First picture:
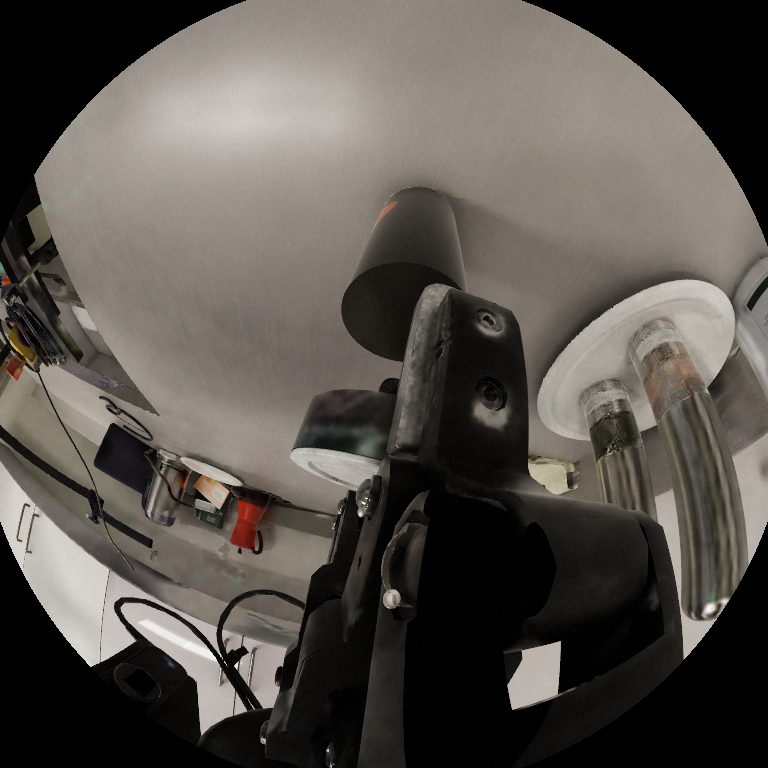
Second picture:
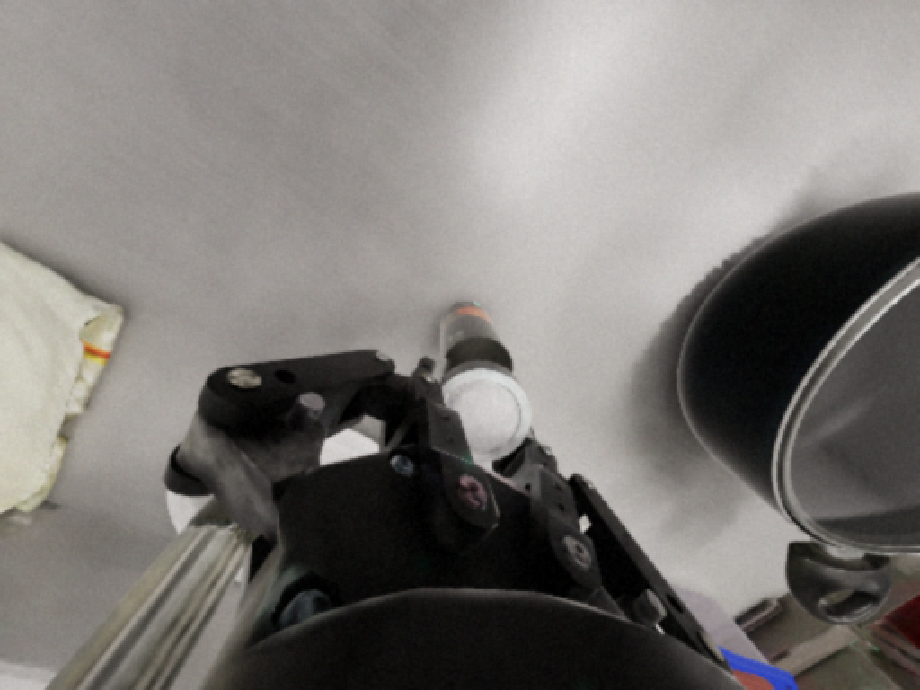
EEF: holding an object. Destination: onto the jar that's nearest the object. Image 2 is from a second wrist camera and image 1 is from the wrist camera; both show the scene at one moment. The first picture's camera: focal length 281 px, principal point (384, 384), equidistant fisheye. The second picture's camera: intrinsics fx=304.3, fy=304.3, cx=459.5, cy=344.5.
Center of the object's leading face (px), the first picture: (390, 433)
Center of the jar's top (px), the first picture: (405, 319)
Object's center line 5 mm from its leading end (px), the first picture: (385, 453)
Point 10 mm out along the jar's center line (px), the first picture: (402, 342)
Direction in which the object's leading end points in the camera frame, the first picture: [0.23, -0.84, 0.48]
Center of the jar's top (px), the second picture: (477, 371)
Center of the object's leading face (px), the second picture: (479, 404)
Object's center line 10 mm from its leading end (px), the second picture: (480, 414)
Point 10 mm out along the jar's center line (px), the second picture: (479, 379)
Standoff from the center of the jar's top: 37 mm
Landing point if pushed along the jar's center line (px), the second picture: (471, 369)
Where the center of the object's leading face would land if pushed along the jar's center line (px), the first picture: (404, 327)
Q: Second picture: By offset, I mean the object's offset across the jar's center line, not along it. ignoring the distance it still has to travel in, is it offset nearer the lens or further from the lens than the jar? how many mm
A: nearer the lens, 2 mm
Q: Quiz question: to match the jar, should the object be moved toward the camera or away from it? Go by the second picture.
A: Away from it
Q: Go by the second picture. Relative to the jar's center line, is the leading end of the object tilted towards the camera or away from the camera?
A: Away
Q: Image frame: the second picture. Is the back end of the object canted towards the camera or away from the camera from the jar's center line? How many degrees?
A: Towards, 8°
